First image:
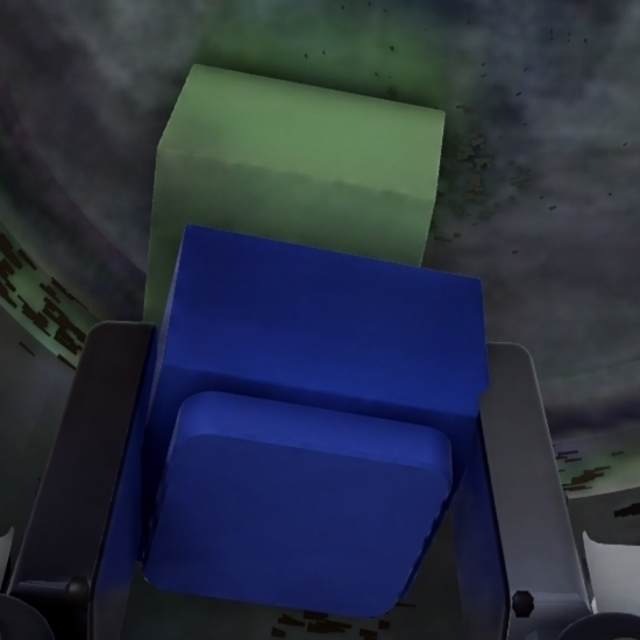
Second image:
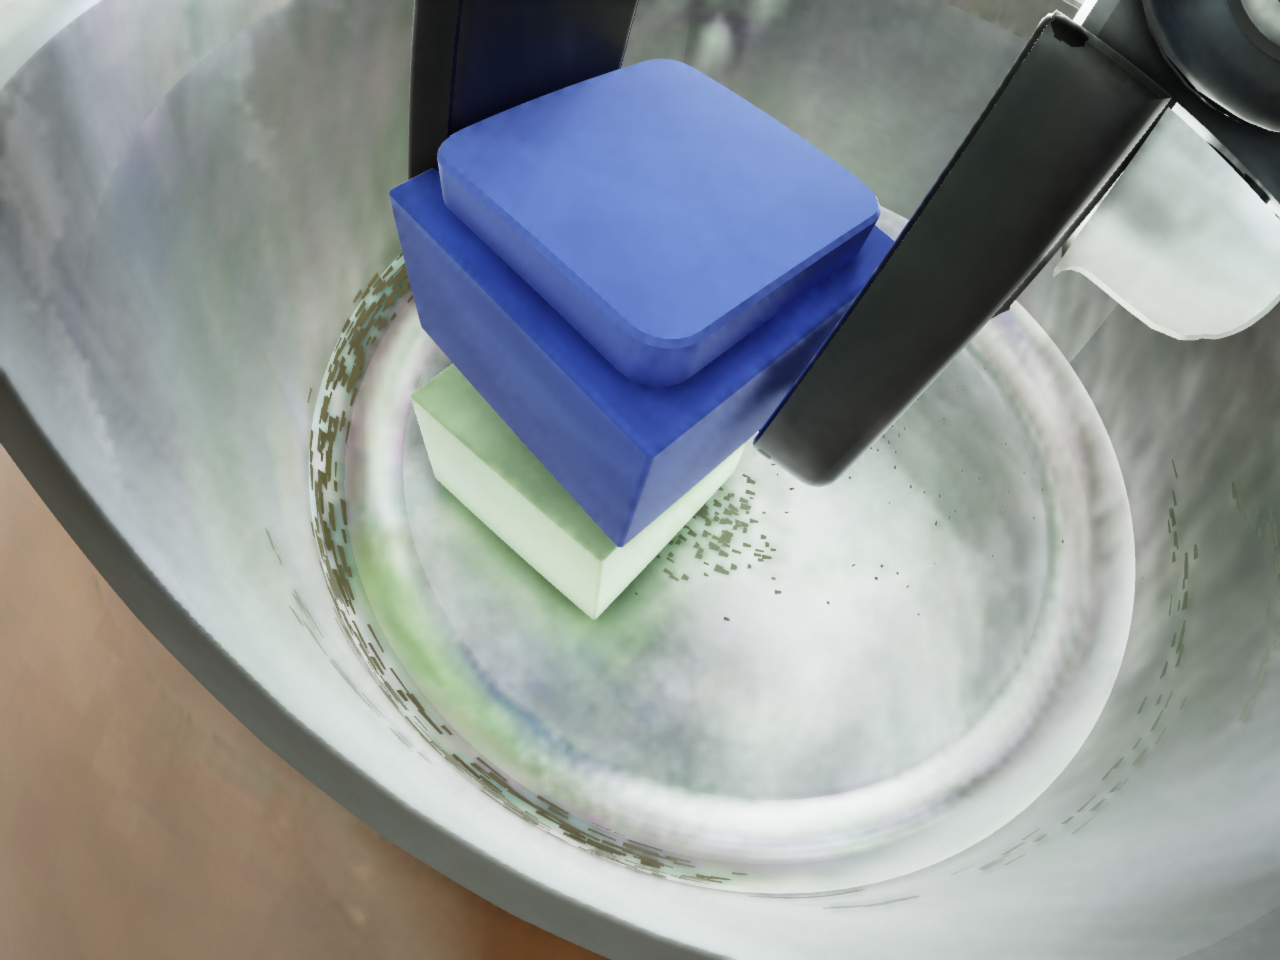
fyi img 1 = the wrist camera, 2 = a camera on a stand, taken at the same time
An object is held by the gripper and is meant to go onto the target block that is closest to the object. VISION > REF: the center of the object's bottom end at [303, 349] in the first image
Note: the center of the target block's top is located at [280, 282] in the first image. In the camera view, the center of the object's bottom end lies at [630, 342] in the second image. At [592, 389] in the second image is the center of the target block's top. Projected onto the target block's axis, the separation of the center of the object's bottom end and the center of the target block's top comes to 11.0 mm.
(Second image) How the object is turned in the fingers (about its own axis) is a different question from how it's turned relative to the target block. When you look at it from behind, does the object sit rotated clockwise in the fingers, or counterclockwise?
clockwise
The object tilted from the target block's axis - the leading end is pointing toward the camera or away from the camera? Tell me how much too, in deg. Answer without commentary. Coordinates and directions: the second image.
away, 9 degrees
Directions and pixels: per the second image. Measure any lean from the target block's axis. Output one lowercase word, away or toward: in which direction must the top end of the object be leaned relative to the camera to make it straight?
away
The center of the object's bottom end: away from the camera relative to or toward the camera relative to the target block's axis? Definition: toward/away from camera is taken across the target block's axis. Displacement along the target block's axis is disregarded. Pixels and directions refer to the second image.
toward
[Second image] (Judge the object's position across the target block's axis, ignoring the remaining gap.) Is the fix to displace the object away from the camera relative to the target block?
Yes
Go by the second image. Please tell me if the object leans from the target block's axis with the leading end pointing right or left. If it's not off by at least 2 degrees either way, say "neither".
neither
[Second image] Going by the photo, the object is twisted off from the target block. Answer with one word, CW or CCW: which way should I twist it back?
CCW
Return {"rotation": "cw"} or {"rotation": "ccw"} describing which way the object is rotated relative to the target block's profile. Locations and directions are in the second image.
{"rotation": "cw"}
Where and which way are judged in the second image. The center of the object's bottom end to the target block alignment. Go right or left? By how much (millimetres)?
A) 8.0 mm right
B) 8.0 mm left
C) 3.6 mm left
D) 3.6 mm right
C
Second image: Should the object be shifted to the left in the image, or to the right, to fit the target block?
It should be shifted to the left.
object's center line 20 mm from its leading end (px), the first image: [293, 501]
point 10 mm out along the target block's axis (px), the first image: [266, 338]
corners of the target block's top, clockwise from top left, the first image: [155, 144], [438, 197], [391, 406], [136, 360]
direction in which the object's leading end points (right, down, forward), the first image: [-0.02, -0.63, 0.78]
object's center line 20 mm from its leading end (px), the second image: [659, 197]
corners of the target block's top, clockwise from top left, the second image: [406, 391], [587, 271], [771, 392], [601, 562]
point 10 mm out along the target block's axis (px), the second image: [597, 329]
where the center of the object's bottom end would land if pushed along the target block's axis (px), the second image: [620, 408]
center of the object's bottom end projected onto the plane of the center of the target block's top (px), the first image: [317, 287]
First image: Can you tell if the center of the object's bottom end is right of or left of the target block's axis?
right
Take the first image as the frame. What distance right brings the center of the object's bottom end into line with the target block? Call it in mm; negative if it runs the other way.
-4.3
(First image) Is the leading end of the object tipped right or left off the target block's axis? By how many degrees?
left, 6 degrees
